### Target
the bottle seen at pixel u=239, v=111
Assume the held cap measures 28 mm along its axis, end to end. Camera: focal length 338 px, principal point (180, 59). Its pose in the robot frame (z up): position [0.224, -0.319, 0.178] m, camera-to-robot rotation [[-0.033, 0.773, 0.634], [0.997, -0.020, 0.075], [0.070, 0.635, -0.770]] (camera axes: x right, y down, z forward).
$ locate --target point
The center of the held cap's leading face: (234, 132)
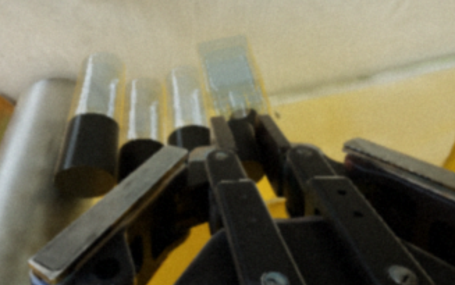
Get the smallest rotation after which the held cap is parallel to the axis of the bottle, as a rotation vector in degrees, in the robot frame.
[-2, 7, 0]

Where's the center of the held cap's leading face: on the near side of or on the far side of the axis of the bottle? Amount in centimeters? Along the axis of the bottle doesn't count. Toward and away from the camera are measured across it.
Near side, 0.59 cm

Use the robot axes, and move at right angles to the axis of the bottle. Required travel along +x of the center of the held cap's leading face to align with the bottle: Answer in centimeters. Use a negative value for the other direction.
0.41

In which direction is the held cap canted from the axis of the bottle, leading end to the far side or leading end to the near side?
Far side

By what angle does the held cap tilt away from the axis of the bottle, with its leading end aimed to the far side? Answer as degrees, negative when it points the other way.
7.4

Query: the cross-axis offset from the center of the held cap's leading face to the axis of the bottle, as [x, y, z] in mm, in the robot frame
[4.1, 7.0, 0.0]
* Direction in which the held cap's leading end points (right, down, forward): [-0.04, -0.53, 0.85]
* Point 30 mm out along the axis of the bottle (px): (251, 155)
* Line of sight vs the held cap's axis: 45.7°
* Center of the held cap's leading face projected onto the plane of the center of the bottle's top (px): (228, 107)
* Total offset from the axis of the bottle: 0.81 cm
